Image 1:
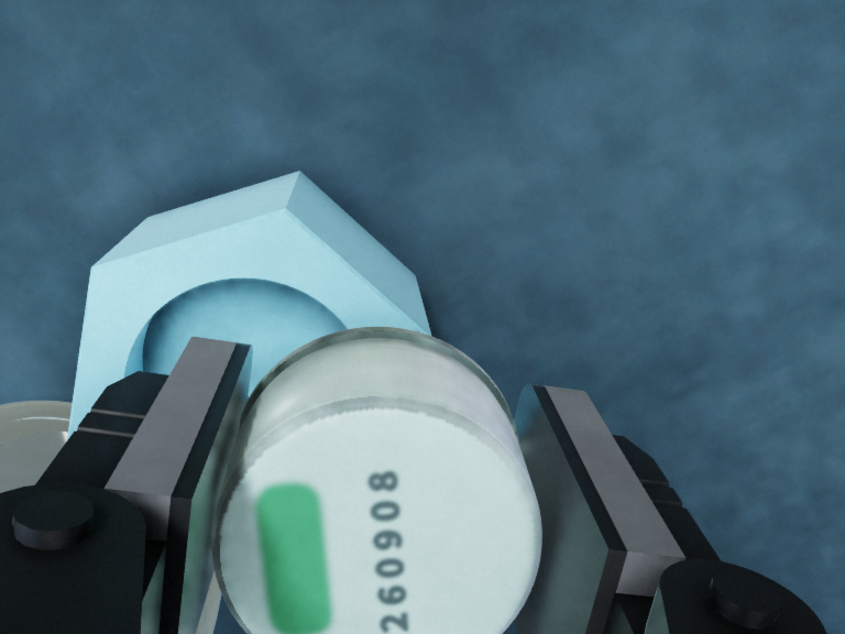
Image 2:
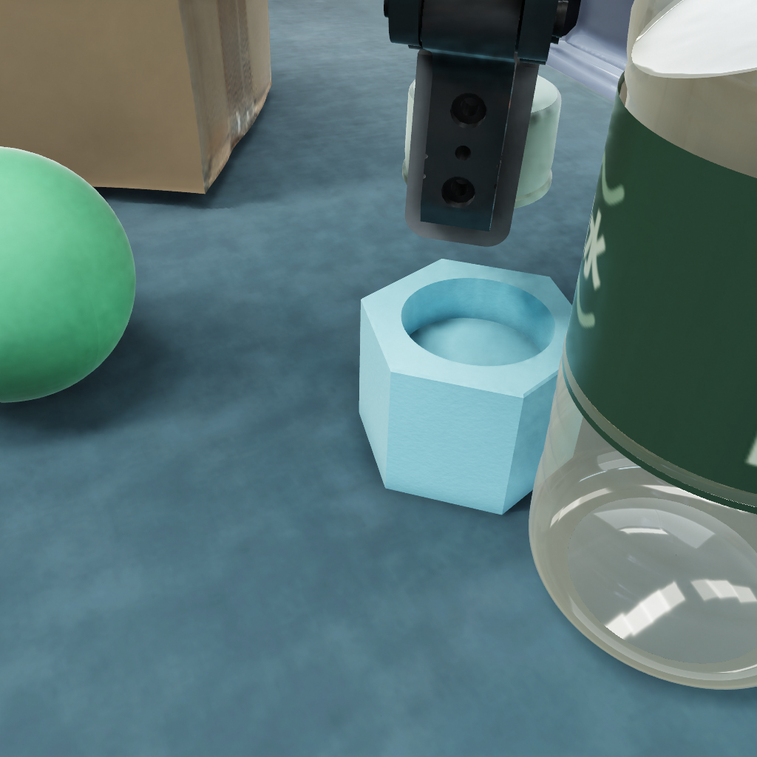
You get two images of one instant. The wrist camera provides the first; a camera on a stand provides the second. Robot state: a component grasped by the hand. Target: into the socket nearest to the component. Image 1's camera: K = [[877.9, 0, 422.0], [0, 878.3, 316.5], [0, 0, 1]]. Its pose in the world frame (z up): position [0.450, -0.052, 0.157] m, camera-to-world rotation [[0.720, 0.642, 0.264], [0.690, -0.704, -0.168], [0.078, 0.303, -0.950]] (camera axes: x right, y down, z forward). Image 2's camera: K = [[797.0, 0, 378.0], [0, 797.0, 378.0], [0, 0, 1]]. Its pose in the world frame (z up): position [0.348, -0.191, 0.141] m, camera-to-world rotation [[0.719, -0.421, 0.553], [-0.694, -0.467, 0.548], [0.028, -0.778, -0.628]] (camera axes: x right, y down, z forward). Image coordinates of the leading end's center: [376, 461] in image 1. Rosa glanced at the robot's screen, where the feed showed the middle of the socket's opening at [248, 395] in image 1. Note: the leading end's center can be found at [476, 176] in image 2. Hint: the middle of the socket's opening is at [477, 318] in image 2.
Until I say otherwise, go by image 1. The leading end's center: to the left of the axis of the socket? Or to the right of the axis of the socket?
Right
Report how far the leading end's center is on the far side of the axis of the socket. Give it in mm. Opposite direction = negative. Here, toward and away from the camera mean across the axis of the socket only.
-5
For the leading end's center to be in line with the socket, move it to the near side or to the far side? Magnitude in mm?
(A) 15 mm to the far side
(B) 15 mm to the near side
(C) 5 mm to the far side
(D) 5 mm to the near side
C
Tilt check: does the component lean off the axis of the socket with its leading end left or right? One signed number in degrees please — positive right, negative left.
1
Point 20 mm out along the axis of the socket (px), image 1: [230, 457]
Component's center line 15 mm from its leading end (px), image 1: [378, 526]
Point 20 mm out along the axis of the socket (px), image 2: [487, 242]
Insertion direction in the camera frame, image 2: [-0.03, 0.78, 0.63]
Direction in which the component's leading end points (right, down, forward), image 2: [-0.02, 0.77, 0.64]
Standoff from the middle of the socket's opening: 27 mm
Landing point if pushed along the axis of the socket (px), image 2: [464, 276]
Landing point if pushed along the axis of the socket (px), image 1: [371, 377]
